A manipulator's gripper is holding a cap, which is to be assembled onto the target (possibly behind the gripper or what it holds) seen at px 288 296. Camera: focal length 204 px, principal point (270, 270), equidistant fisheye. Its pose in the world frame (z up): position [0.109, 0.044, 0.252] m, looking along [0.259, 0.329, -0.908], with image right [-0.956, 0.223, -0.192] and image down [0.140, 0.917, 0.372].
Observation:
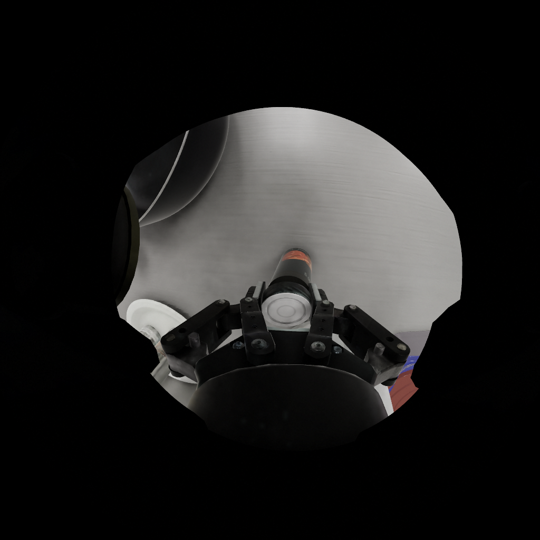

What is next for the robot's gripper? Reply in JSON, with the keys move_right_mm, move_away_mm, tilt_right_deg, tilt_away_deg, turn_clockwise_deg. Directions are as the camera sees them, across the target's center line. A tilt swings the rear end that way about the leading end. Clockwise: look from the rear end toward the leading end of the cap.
{"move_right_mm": 1.1, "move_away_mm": 3.4, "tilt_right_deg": -9, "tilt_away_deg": -15, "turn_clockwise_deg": 0}
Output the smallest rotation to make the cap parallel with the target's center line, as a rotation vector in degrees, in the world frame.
[17, 3, 0]
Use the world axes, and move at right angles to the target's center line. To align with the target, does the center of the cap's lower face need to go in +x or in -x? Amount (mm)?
+x, 0.3 mm
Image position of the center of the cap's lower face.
(286, 299)
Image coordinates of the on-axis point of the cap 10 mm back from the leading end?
(286, 308)
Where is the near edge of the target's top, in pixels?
(293, 276)
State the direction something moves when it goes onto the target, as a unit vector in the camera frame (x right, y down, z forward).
[0.19, -0.37, 0.91]
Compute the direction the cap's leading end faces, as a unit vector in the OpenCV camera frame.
[0.07, -0.62, 0.78]
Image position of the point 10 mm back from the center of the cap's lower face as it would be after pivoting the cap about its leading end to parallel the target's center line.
(284, 306)
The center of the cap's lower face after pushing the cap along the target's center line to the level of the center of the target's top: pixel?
(288, 292)
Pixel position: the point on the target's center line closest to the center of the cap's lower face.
(286, 303)
